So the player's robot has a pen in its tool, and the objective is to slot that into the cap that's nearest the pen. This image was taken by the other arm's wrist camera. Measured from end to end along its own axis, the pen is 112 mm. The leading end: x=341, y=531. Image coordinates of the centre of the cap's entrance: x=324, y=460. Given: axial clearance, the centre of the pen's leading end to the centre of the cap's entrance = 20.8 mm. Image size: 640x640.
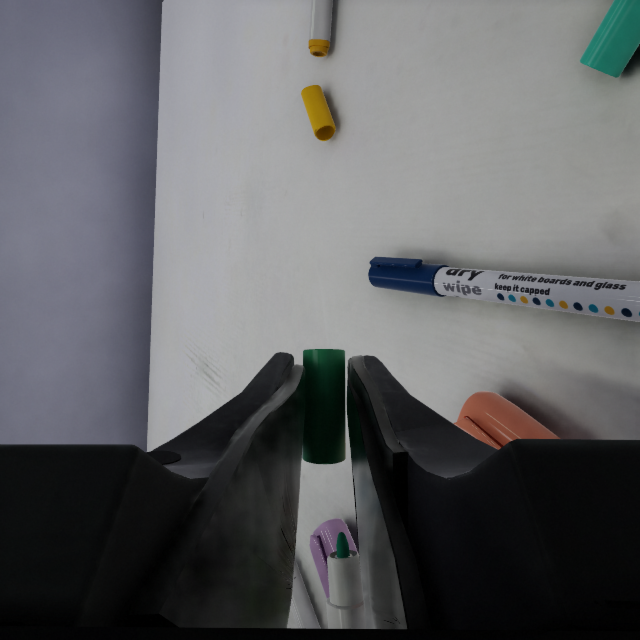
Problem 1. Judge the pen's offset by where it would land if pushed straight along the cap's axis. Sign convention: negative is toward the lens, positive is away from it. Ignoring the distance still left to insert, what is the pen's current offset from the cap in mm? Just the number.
5
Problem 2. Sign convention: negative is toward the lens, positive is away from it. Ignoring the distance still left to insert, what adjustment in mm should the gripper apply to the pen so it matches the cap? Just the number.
-5
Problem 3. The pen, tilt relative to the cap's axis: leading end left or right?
left
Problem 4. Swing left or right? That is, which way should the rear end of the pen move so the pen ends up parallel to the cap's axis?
left
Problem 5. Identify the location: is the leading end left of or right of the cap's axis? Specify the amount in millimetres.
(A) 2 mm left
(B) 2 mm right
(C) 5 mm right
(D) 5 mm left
C
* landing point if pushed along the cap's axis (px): x=341, y=457
